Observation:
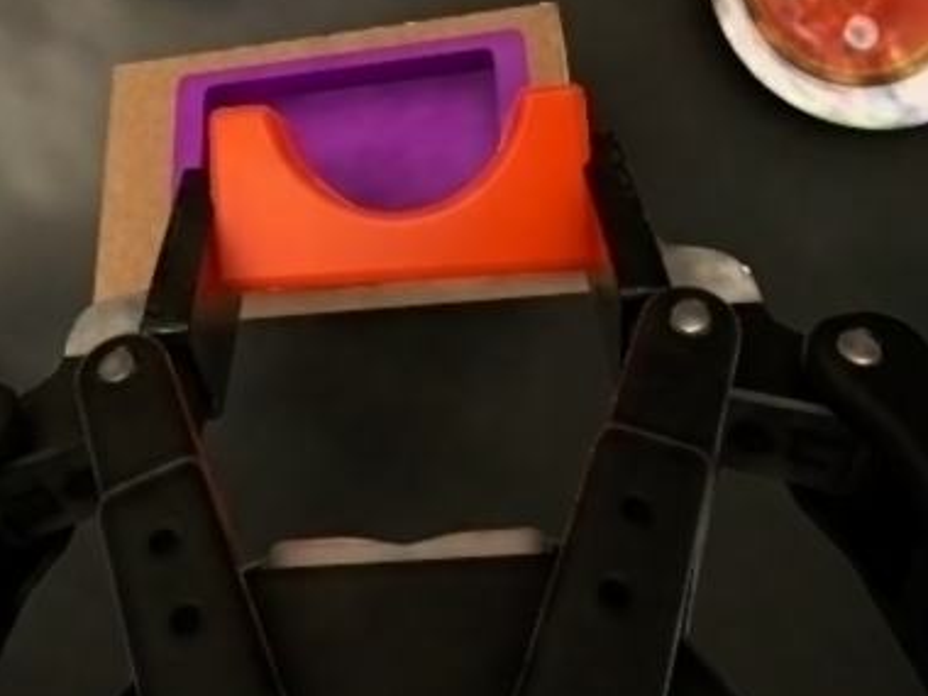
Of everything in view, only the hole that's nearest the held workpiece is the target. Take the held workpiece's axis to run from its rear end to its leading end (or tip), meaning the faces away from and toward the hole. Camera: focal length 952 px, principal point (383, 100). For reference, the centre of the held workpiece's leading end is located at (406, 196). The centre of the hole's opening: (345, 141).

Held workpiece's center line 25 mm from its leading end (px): (400, 188)
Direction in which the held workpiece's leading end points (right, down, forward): [0.06, 0.15, 0.99]
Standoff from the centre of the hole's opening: 14.5 mm
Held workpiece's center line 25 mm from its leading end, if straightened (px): (372, 154)
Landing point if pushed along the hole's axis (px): (422, 216)

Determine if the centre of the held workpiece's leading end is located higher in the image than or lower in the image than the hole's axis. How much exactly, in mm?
Lower, 17.4 mm

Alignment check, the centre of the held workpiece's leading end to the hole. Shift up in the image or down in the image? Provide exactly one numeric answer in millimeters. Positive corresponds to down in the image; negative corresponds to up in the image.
-17.4

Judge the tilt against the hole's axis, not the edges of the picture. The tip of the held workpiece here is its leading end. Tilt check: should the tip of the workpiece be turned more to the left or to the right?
right

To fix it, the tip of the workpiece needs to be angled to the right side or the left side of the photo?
It needs to be angled to the right side.

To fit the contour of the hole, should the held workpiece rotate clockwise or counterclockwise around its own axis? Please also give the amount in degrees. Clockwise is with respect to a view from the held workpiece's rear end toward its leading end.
Counterclockwise, 0.5°

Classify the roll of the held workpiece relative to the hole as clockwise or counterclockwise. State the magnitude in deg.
Clockwise, 0.5°

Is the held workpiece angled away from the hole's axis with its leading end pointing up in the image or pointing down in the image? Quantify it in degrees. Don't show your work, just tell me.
Up, 13.4°

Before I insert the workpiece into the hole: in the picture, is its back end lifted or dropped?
Dropped
